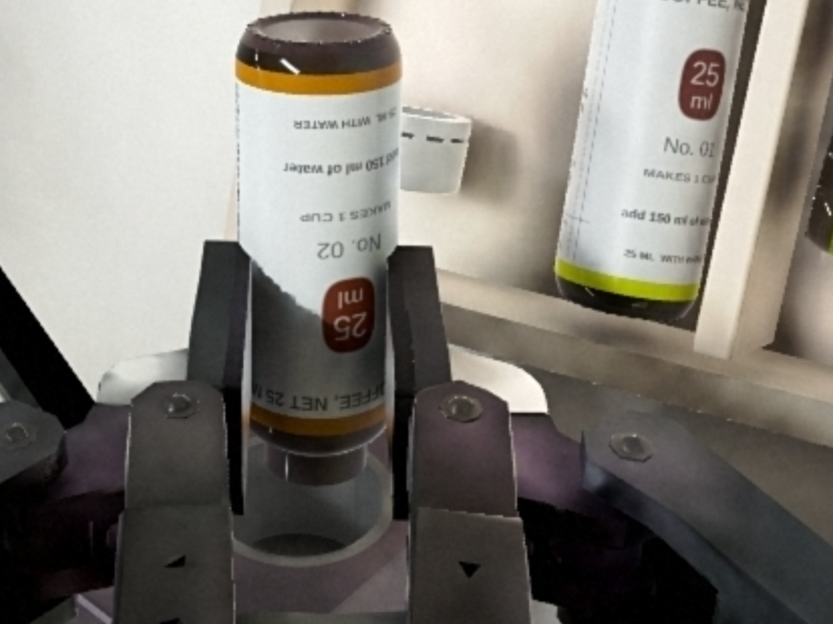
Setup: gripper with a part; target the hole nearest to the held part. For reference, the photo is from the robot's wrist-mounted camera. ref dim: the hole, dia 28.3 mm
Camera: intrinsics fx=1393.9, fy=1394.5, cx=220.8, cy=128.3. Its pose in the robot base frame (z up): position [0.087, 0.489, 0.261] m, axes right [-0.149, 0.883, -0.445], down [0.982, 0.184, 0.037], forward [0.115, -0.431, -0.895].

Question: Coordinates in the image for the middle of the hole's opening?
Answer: [296, 494]
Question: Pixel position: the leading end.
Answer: [315, 458]
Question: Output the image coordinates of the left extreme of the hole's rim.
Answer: [209, 493]
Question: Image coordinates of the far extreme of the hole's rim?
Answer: [296, 438]
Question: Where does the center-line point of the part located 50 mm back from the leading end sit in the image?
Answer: [317, 159]
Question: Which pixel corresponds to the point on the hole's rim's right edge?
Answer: [384, 495]
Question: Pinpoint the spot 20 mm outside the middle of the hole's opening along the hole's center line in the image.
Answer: [295, 395]
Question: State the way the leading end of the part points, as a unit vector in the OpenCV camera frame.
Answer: [0.01, 0.95, 0.30]
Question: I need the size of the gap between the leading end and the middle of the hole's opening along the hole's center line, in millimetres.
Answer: 9.8 mm
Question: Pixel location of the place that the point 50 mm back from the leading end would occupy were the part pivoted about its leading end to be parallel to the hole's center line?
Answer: [315, 181]
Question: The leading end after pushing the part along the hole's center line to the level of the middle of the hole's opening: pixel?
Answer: [315, 506]
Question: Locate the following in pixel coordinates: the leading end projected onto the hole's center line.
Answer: [296, 446]
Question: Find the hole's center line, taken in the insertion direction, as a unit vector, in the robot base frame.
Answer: [0.92, 0.00, -0.38]
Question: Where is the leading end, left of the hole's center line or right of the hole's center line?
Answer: Right
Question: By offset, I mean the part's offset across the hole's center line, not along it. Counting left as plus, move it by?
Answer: 3.1 mm
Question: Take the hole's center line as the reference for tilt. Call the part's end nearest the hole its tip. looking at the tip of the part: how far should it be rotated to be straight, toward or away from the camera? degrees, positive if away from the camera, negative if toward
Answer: +9.1°
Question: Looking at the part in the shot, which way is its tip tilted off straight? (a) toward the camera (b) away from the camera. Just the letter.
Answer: a
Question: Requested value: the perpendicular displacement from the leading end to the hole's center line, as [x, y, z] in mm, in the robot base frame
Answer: [-0.5, -4.0, -1.2]
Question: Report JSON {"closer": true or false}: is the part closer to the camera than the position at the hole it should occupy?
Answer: {"closer": true}
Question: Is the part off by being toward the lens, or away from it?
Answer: Toward the lens, 2.8 mm.
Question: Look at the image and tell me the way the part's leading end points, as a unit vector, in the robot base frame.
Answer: [0.97, 0.06, -0.24]
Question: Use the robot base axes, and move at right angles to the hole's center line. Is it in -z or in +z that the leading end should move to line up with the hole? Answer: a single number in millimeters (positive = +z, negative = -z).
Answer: -1.2
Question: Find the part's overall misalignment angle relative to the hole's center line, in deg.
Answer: 9.2°
